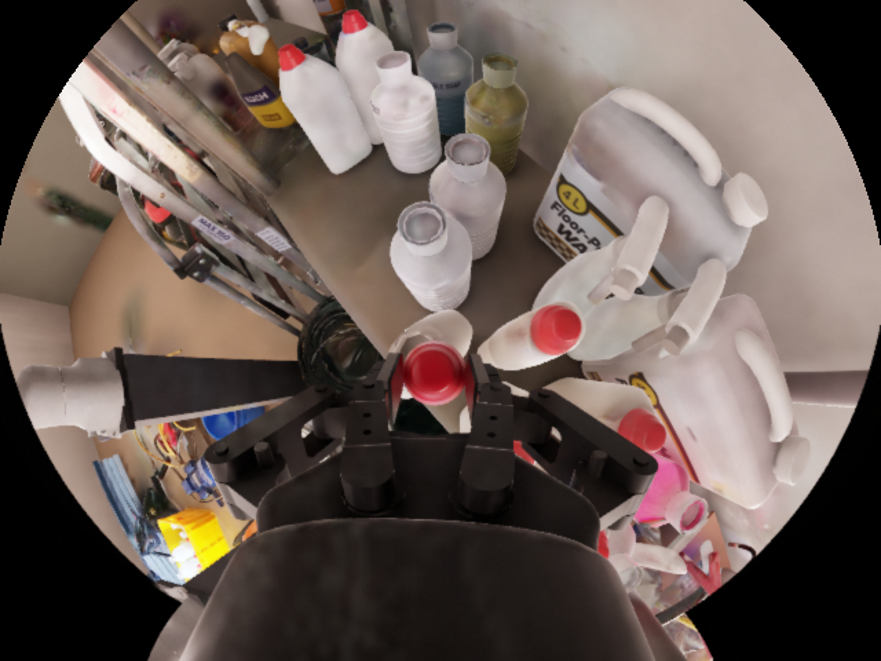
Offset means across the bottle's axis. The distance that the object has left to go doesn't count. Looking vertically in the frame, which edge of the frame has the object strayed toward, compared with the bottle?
The bottom edge
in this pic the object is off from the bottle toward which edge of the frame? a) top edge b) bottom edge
b
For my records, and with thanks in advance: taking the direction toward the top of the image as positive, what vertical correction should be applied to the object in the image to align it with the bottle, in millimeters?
+12.0 mm
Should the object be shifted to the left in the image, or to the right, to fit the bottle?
It should be shifted to the left.
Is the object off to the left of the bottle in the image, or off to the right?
It's off to the right.
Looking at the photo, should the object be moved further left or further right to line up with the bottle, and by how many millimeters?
Further left, 14.5 mm
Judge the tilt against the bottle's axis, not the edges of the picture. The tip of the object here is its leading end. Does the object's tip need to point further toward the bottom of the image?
No
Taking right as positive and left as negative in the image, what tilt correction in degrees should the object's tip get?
4°
